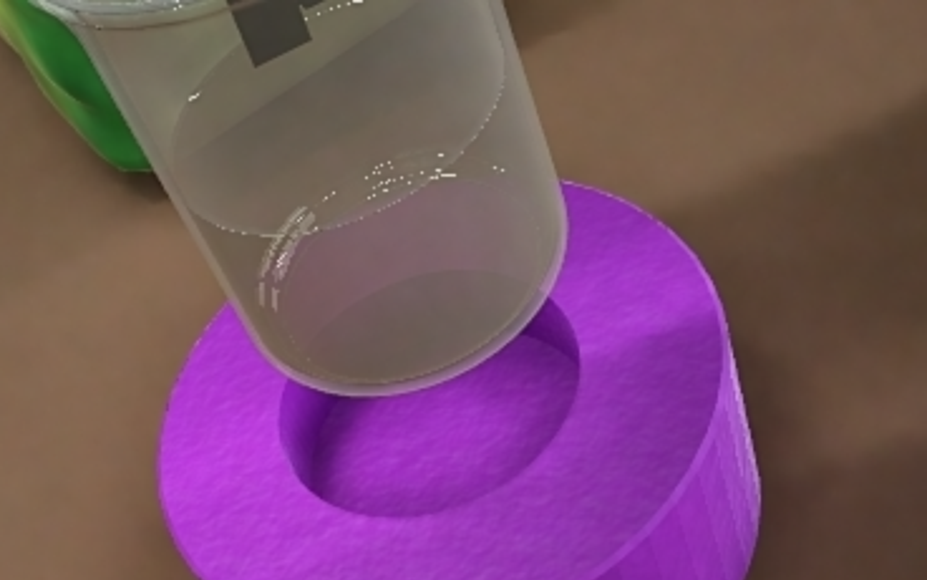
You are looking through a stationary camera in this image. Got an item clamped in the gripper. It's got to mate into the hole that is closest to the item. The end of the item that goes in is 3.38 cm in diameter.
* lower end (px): (409, 280)
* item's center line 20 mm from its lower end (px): (346, 135)
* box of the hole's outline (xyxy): [278, 269, 579, 518]
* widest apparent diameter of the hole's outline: 315 px
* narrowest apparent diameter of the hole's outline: 231 px
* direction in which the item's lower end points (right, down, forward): [0.37, 0.56, 0.74]
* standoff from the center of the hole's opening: 18 mm
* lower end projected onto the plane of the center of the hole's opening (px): (456, 388)
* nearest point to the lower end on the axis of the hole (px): (375, 281)
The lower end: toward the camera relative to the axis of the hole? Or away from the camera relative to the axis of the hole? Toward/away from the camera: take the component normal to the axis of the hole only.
toward
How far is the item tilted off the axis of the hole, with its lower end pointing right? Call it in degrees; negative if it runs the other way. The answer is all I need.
0
